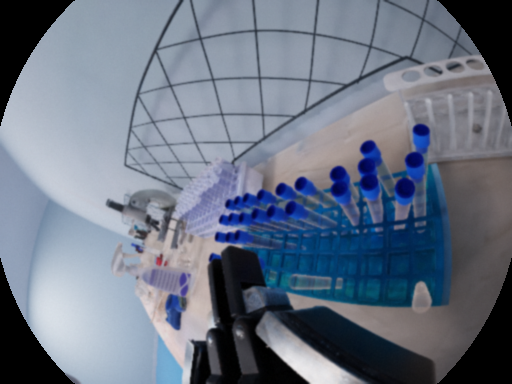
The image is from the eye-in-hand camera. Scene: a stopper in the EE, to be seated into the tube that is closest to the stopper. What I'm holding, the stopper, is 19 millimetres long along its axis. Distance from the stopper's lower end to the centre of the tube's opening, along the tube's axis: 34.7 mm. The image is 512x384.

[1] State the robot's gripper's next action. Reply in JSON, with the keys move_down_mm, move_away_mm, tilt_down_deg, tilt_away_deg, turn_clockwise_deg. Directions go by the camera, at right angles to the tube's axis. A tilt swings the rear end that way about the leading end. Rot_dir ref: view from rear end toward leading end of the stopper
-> {"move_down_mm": 9.1, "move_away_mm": -3.2, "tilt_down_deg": -12, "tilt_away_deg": 8, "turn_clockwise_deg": 0}
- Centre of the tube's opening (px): x=293, y=281
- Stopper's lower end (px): x=259, y=264
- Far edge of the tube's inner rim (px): x=288, y=280
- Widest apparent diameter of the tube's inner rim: 13 px
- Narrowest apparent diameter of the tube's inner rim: 10 px
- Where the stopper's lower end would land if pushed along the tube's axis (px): x=292, y=269
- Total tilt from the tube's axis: 14°
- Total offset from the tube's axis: 9.7 mm
